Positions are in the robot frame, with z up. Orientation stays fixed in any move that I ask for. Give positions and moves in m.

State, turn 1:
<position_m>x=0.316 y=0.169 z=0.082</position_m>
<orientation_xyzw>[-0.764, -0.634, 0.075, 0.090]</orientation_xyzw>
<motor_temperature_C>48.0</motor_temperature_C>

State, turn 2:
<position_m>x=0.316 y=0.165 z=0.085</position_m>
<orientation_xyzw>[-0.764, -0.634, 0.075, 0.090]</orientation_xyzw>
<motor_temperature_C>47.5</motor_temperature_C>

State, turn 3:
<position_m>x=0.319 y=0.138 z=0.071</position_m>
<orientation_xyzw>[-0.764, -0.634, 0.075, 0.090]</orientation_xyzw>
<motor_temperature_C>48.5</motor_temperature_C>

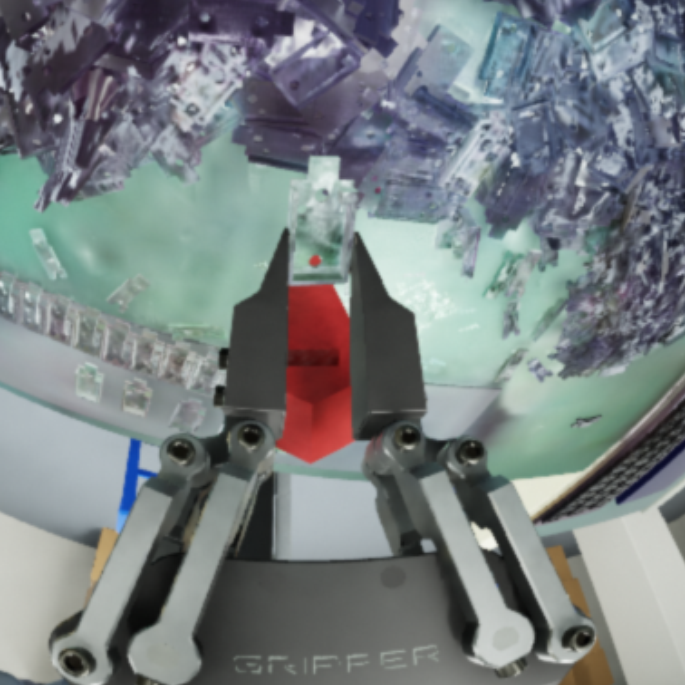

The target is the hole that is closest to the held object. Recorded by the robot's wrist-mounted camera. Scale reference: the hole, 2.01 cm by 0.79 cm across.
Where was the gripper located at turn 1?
x=0.316 y=0.169 z=0.082

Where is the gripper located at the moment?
x=0.319 y=0.138 z=0.071

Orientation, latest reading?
[-0.764, -0.634, 0.075, 0.090]
